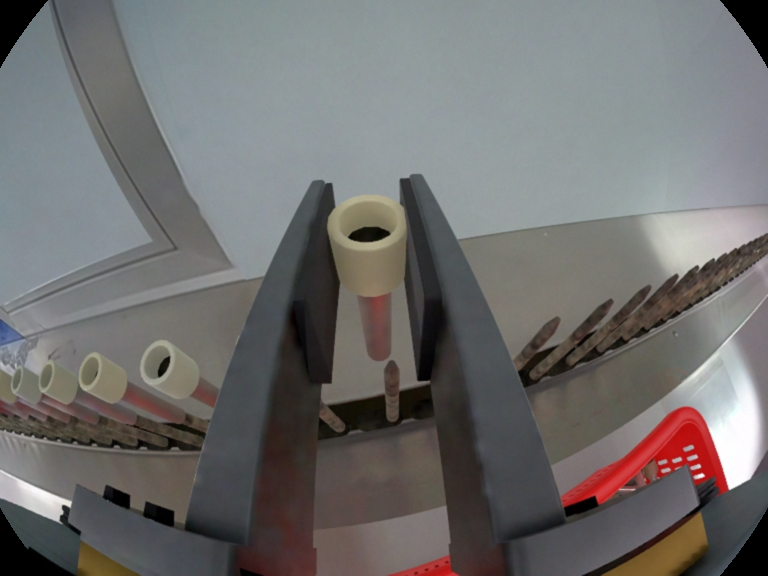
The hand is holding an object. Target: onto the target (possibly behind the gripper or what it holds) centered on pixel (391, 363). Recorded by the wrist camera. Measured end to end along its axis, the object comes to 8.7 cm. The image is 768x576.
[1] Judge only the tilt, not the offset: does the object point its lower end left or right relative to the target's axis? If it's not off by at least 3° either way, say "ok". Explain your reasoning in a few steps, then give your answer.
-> Lower end at [379, 349]
50 mm back along its center line: [374, 295]
If it were straight, that would be at [373, 294]
The difference has a component of 0.9 px right
At about 2.84 px/mm, that's 0.9 / 2.84 = 0.3 mm
Its top leans asin(0.3 / 50) = 0° that way
=> ok
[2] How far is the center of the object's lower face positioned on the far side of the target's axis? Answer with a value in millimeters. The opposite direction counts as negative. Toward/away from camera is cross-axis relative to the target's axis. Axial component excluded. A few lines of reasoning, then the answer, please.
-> Lower end at [379, 349], target at [391, 363]
Gap along the axis ≈ 6.1 mm
Pushed straight on, it lands at [379, 354]
Its miss has a component of 9.9 px away from the camera
Scale that way ≈ 1.82 px/mm
Offset = 9.9 / 1.82 = 5.4 mm
=> 5.4
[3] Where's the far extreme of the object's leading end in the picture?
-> [378, 338]
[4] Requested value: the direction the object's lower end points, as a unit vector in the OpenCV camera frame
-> [0.02, 0.56, 0.83]
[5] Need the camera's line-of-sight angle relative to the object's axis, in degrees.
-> 22°
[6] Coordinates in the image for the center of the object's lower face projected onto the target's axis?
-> [391, 359]
